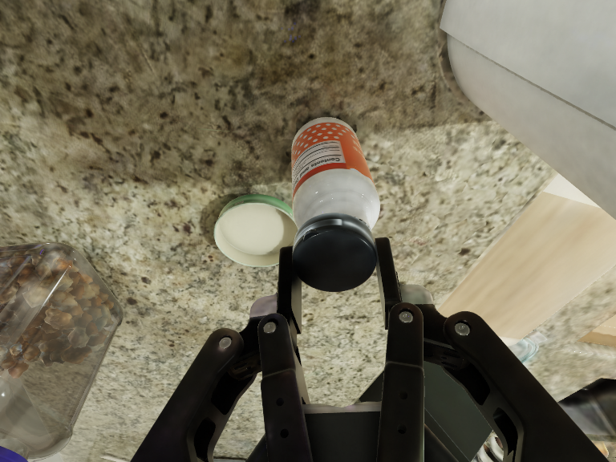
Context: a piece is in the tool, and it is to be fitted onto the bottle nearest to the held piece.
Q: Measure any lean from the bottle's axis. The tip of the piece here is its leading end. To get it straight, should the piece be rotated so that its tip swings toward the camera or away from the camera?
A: Toward the camera
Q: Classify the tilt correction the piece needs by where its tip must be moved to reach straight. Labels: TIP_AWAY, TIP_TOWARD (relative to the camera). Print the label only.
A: TIP_TOWARD
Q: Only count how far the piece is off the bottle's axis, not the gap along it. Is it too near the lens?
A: Yes
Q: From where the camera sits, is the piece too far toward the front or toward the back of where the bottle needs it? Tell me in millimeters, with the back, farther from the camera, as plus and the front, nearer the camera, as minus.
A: -2.2 mm
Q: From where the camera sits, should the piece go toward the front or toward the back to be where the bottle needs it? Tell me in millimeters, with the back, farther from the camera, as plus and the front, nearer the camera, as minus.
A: +2.2 mm
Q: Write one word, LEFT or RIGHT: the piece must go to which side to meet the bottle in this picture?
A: RIGHT
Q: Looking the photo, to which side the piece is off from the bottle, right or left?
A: Left
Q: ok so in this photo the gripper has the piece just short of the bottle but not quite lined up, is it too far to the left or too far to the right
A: too far to the left
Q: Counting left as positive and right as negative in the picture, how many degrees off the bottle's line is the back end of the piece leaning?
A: 4°
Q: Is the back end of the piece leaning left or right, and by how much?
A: Left, 4°
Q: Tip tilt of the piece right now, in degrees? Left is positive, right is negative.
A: -4°
